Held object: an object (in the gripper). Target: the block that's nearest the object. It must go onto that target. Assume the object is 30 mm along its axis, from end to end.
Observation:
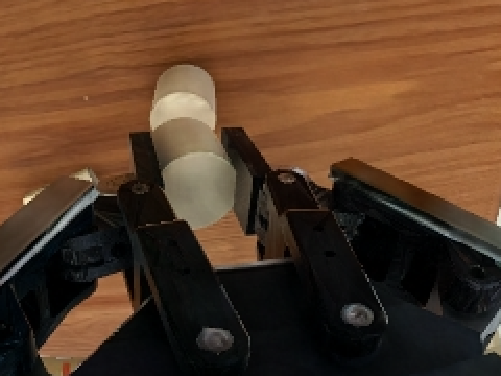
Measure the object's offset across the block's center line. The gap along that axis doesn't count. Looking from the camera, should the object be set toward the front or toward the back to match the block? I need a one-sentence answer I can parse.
It should be set toward the back.
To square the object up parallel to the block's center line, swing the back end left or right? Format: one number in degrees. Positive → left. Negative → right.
+11
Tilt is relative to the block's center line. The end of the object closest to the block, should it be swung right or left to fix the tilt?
It should be swung right.
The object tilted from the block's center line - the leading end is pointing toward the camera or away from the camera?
Away
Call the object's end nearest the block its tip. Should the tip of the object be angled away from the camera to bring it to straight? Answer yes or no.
no
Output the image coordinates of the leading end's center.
x=181, y=152
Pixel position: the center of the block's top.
x=182, y=121
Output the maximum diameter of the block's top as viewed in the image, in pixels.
66 px
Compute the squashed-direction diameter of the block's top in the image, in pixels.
57 px
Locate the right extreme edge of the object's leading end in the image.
x=218, y=151
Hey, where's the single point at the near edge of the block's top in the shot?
x=184, y=92
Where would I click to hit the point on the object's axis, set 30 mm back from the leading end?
x=196, y=192
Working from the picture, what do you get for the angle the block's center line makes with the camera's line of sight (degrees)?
31°
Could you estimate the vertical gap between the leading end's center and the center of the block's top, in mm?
31 mm
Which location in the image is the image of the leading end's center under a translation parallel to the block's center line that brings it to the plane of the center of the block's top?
x=183, y=111
